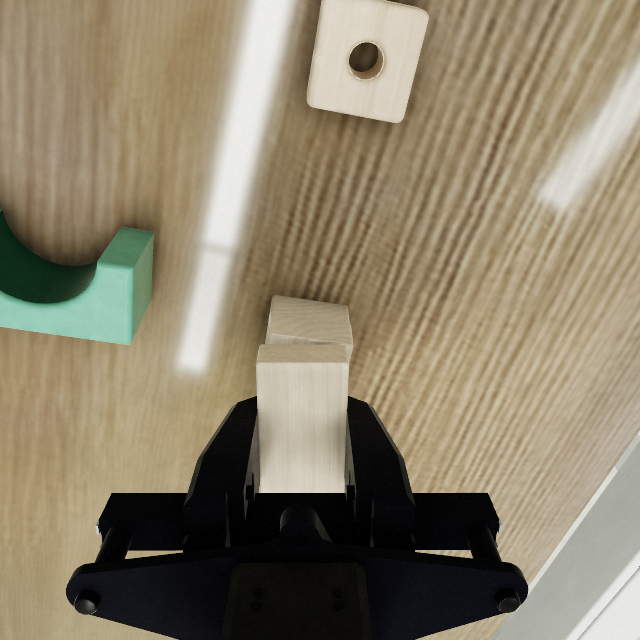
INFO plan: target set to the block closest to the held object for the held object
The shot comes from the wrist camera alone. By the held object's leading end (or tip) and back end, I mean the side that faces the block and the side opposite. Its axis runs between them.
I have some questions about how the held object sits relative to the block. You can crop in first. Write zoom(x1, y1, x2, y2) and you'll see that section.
zoom(190, 240, 490, 540)
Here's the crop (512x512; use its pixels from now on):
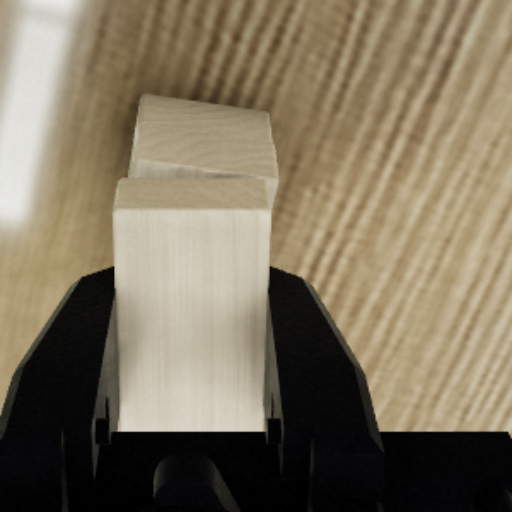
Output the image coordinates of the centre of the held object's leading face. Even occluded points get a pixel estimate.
(192, 308)
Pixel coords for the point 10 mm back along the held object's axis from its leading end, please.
(192, 337)
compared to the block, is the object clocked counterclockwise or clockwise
counterclockwise
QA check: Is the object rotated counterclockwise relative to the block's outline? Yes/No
Yes
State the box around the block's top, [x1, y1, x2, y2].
[99, 159, 282, 393]
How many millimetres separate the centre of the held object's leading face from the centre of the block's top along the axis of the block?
6.3 mm
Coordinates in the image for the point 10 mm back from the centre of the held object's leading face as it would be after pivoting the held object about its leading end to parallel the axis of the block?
(192, 344)
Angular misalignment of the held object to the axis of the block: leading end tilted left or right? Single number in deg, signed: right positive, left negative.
+1
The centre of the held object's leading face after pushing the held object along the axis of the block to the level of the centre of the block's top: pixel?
(192, 287)
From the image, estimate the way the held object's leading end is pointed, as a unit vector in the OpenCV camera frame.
[-0.01, -0.39, 0.92]
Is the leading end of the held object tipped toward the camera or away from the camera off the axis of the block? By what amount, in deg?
away, 10 degrees
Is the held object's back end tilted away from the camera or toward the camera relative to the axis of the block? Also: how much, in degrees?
toward, 10 degrees
